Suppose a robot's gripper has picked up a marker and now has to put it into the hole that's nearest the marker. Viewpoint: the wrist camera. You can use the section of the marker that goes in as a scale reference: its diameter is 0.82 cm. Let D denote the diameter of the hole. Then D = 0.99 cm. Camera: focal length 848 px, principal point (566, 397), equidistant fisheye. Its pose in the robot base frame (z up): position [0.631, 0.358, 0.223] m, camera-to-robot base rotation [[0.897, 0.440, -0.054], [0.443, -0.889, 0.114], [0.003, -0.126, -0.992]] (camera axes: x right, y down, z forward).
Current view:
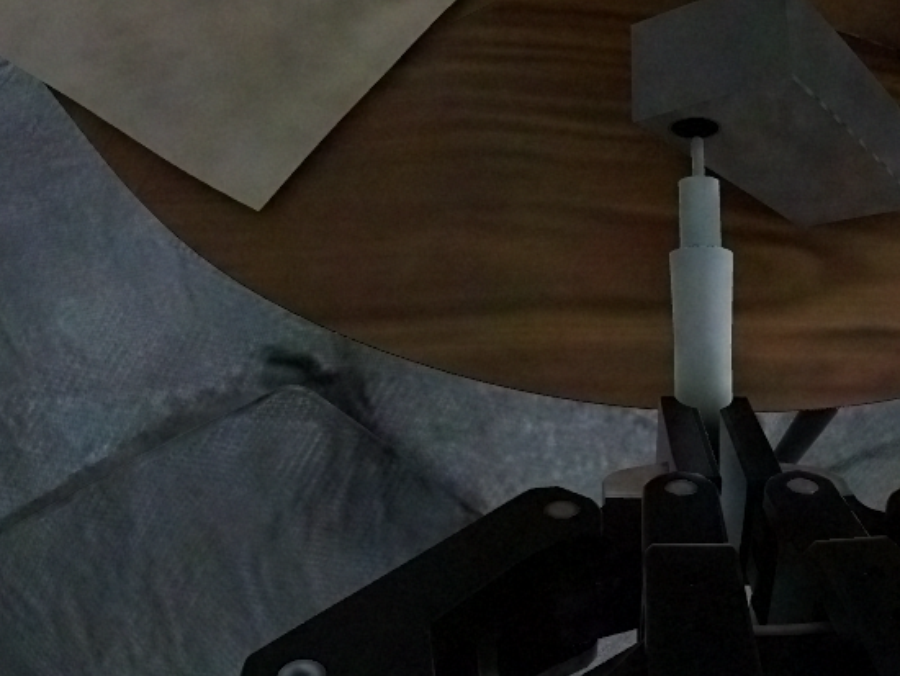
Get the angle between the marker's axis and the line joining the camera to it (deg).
70
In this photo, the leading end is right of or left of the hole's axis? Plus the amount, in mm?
0 mm
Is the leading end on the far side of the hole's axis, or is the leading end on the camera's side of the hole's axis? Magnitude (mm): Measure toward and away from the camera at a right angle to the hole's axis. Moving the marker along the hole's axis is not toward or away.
2 mm to the far side
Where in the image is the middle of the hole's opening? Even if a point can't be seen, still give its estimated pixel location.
(694, 128)
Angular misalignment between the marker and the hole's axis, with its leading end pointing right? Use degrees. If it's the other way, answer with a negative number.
0
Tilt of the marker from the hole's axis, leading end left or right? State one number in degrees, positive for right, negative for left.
0
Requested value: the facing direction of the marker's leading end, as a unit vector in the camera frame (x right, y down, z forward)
[0.00, -1.00, 0.05]
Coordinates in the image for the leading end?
(697, 136)
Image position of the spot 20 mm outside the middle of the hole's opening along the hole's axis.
(697, 218)
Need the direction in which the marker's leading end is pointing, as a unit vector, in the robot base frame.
[-0.44, 0.89, 0.08]
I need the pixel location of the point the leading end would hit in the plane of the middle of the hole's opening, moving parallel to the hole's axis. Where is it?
(696, 131)
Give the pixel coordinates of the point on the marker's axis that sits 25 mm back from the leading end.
(700, 252)
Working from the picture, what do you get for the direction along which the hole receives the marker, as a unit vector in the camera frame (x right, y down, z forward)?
[0.02, -0.99, 0.13]
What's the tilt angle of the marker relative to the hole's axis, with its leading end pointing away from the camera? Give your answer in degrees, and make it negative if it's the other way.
-5
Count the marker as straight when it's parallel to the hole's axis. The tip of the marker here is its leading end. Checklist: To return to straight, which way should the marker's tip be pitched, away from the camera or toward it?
The tip should be pitched 5° away from the camera.
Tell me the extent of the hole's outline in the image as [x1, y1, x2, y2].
[671, 118, 718, 138]
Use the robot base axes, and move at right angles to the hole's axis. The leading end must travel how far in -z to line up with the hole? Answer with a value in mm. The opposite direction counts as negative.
-2
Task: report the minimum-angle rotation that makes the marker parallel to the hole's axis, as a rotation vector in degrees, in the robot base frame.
[-4, -2, -1]
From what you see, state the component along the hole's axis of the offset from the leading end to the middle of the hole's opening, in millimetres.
1
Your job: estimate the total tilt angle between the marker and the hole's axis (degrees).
5
